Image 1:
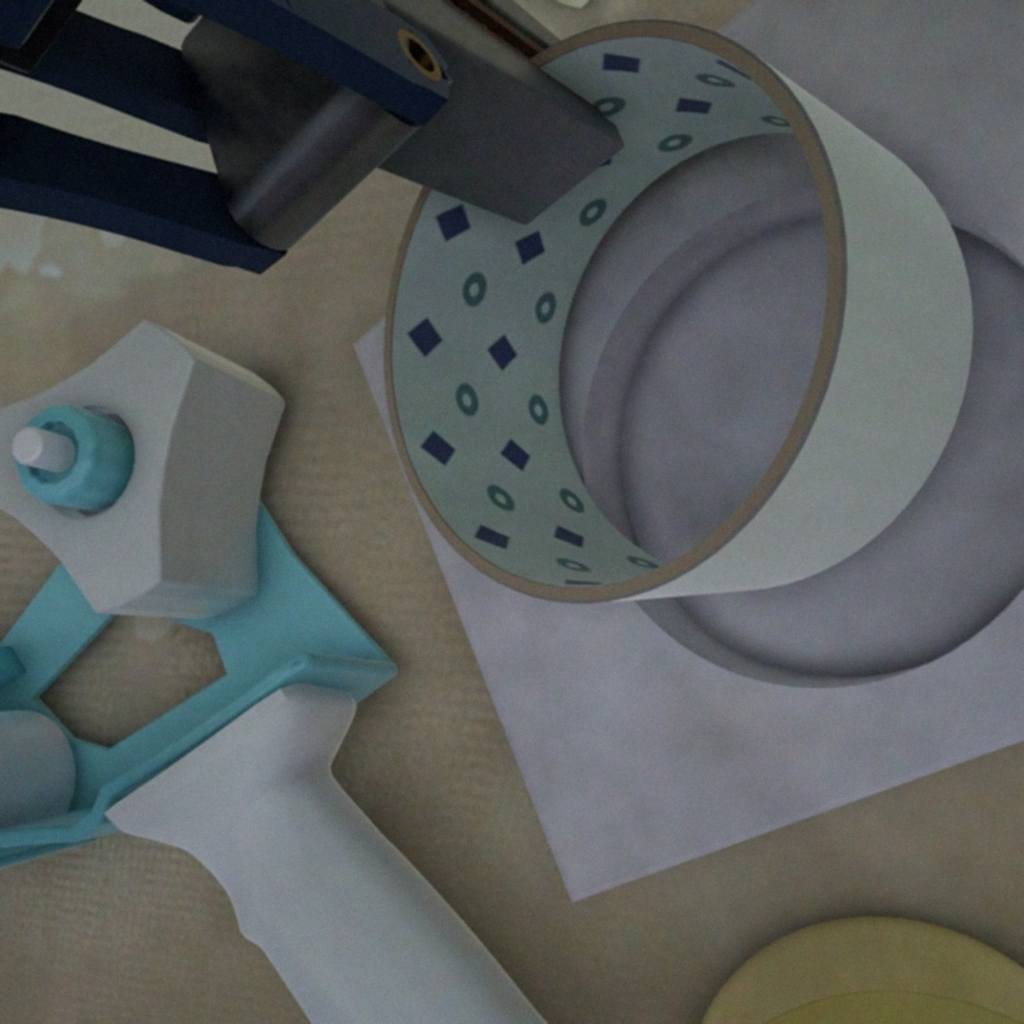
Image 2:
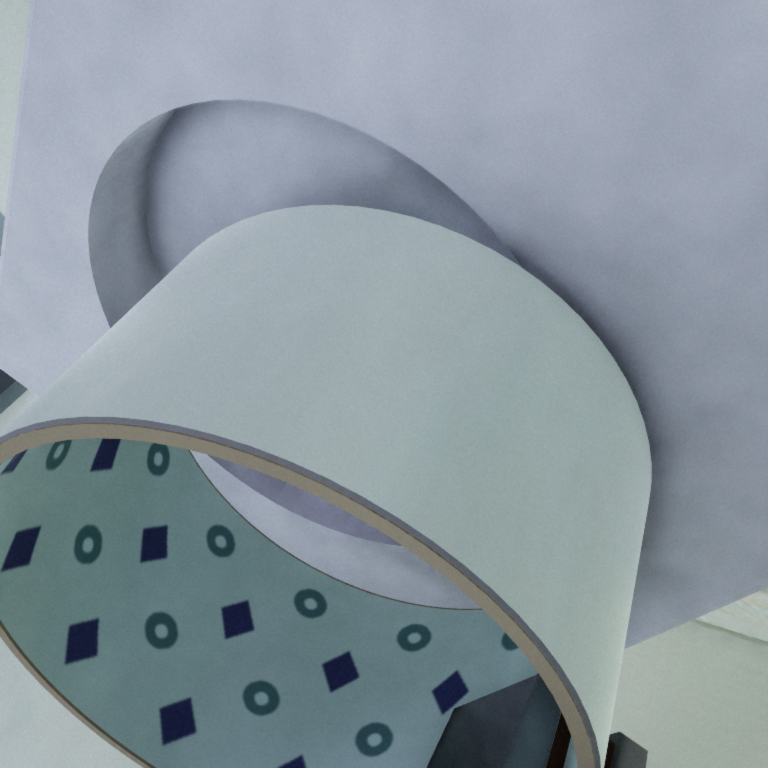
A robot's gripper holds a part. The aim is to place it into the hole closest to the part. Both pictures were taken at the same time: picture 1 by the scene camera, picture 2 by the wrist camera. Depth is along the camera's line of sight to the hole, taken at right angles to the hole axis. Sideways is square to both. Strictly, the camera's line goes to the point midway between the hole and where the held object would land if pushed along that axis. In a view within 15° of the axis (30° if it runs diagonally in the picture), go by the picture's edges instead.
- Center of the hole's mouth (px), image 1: (796, 437)
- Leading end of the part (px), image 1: (729, 358)
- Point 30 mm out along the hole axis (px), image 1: (725, 422)
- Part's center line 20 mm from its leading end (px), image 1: (665, 342)
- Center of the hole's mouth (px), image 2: (309, 361)
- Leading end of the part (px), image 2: (380, 443)
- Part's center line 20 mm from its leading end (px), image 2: (329, 537)
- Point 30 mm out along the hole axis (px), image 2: (202, 492)
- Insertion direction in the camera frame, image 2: [0.43, -0.62, 0.65]
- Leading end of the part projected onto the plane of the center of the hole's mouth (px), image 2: (397, 417)
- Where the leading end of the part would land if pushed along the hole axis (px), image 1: (743, 363)
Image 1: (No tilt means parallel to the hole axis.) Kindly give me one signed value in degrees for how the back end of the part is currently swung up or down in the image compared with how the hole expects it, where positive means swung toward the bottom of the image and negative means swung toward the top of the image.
+2°
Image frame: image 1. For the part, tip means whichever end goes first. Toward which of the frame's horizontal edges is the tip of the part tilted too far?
Toward the top edge
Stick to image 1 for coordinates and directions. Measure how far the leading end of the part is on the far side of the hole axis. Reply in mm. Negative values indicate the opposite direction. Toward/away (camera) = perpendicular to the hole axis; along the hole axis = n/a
13.6
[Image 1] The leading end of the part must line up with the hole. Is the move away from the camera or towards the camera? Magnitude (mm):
13.6 mm towards
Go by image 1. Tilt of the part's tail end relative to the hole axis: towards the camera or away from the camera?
Away
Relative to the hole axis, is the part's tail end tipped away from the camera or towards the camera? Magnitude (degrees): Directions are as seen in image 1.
6 deg away
